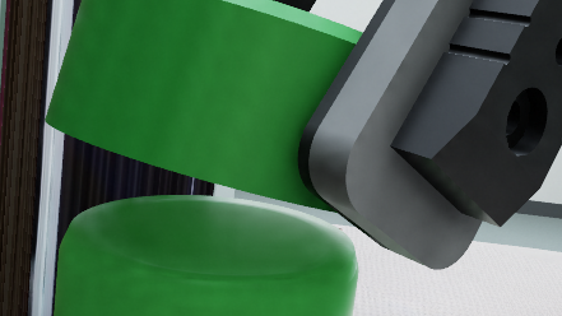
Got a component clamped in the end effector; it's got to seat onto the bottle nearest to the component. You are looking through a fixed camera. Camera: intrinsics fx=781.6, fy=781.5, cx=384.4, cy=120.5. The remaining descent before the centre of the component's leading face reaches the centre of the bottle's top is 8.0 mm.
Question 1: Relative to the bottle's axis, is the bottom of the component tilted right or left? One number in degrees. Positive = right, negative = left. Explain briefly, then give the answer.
Bottom at (227,167)
10 mm back along its center line: (252,83)
If it were straight, that would be at (237,81)
The difference has a component of 15.4 px right
At about 8.89 px/mm, that's 15.4 / 8.89 = 1.7 mm
Its top leans asin(1.7 / 10) = 10° that way, so its bottom points left
Answer: -10

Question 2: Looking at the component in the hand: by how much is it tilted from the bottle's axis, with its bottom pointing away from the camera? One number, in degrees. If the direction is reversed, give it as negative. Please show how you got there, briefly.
If it were straight, the component would be seen about 77° from end-on
It's seen about 85° from end-on
Its top leans 85 - 77 = 8° farther from the camera, so its bottom points closer to the camera
Answer: -8

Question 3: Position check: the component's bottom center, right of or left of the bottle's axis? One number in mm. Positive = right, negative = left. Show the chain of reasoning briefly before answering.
Bottom at (227,167), bottle at (217,232)
Gap along the axis ≈ 8.0 mm
Pushed straight on, it lands at (219,233)
Its miss has a component of 2.1 px right
Scale that way ≈ 8.74 px/mm
Offset = 2.1 / 8.74 = 0.2 mm
Answer: +0.2
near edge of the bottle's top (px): (211,285)
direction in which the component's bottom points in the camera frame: [-0.28, 0.96, -0.03]
